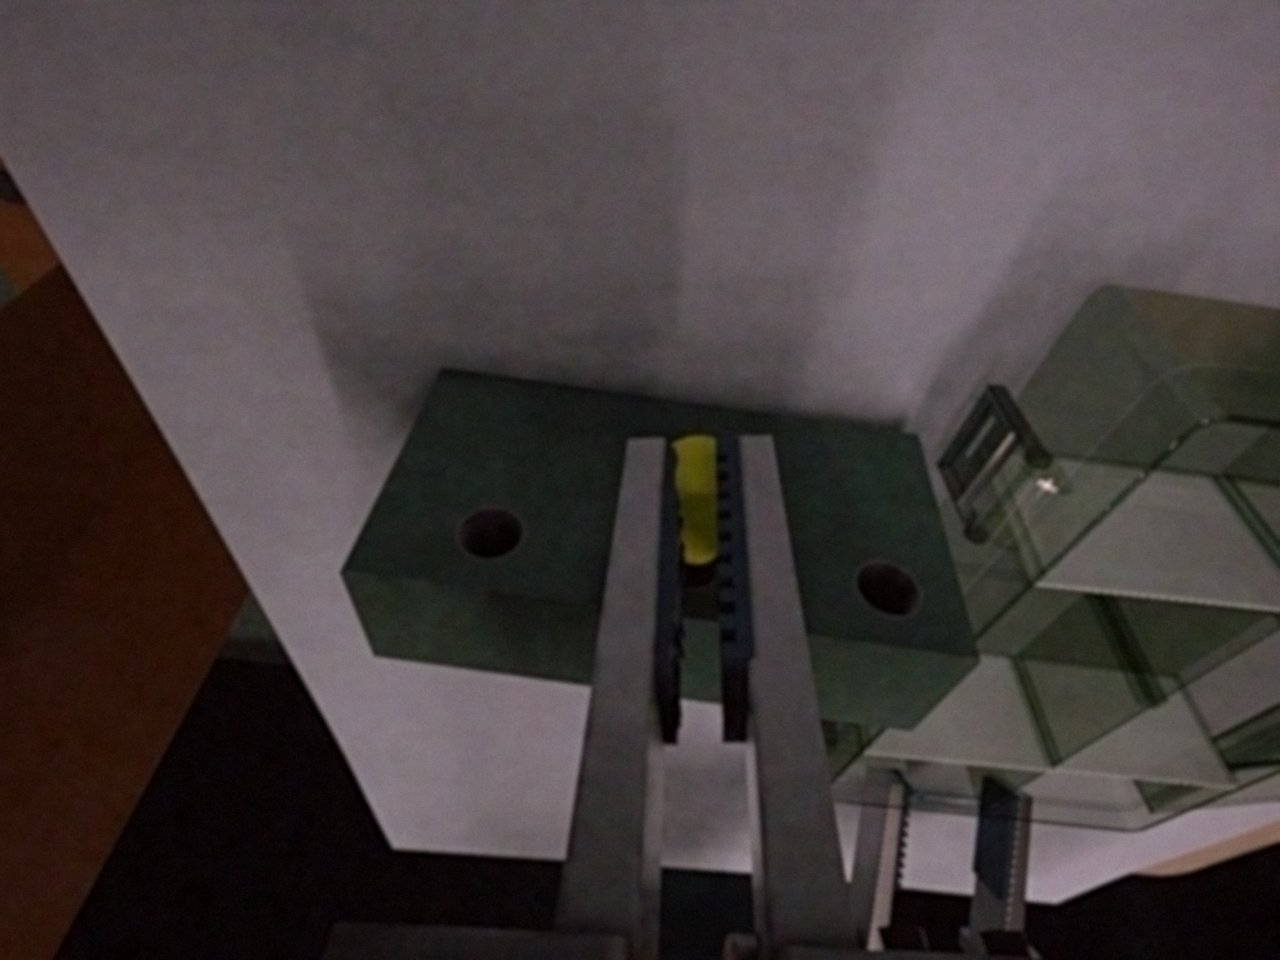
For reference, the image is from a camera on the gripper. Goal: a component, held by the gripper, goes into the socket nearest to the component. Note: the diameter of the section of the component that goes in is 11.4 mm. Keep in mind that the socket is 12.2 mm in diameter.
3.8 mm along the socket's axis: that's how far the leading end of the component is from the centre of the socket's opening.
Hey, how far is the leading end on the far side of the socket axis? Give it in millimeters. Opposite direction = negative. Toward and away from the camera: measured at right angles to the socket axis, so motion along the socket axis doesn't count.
+0.2

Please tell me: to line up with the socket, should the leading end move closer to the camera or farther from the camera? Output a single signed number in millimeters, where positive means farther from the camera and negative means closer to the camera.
-0.2

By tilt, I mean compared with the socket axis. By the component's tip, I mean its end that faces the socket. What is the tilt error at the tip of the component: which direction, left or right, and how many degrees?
Right, 7°

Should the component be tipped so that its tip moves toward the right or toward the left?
Its tip should move toward the left.

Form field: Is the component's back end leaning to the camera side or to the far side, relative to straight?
The back end leans 4° to the camera side.

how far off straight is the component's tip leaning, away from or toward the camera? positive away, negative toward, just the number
+4°
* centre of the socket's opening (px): [689, 560]
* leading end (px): [696, 548]
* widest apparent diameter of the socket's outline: 63 px
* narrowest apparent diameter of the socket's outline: 50 px
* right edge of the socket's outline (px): [720, 569]
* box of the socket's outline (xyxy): [658, 535, 720, 587]
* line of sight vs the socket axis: 37 degrees
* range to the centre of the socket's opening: 13.0 cm
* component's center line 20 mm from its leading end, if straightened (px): [715, 477]
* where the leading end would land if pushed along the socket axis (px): [692, 560]
